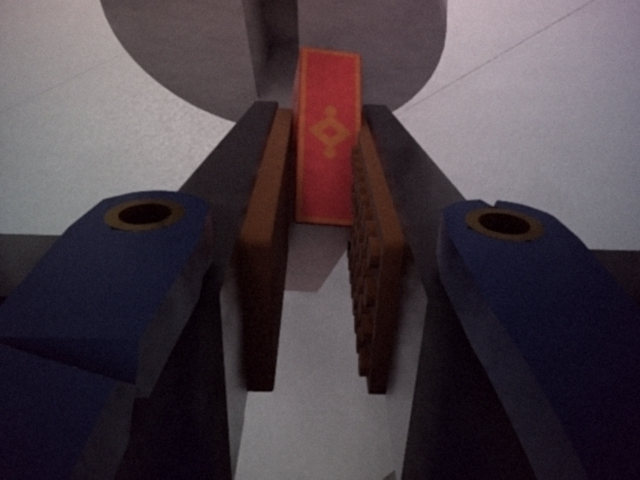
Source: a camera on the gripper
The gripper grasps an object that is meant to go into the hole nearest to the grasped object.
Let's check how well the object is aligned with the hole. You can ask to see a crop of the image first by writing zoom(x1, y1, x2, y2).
zoom(90, 0, 450, 360)
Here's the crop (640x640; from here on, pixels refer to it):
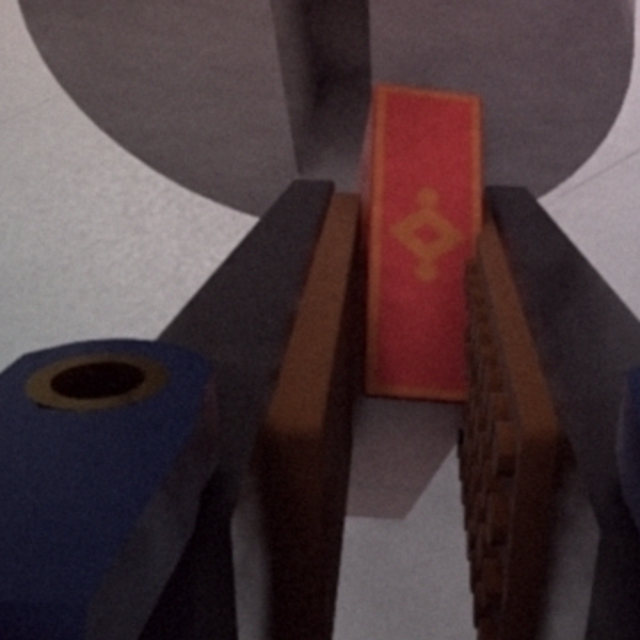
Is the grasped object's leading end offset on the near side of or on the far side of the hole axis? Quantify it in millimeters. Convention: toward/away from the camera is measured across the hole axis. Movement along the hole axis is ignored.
Near side, 3.3 mm
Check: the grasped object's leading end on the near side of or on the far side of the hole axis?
Near side
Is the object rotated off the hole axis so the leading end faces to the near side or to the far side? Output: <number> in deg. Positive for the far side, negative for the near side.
-1
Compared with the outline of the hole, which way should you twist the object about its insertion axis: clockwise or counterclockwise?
Twist it counterclockwise.
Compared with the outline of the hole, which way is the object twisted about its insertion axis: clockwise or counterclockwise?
It's twisted clockwise.
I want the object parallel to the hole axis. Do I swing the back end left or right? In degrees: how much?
Left, 5°
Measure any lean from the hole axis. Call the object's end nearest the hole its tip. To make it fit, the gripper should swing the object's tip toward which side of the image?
Right
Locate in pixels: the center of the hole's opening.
(325,73)
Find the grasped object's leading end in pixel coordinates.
(395,211)
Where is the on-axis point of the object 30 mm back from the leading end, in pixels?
(388,456)
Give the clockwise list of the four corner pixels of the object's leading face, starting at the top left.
(374,80), (482,94), (409,299), (334,292)
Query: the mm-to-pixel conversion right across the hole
8.0
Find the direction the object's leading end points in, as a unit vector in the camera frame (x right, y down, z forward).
[0.02, -0.94, 0.33]
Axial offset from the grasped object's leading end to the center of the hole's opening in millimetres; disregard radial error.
20.6 mm
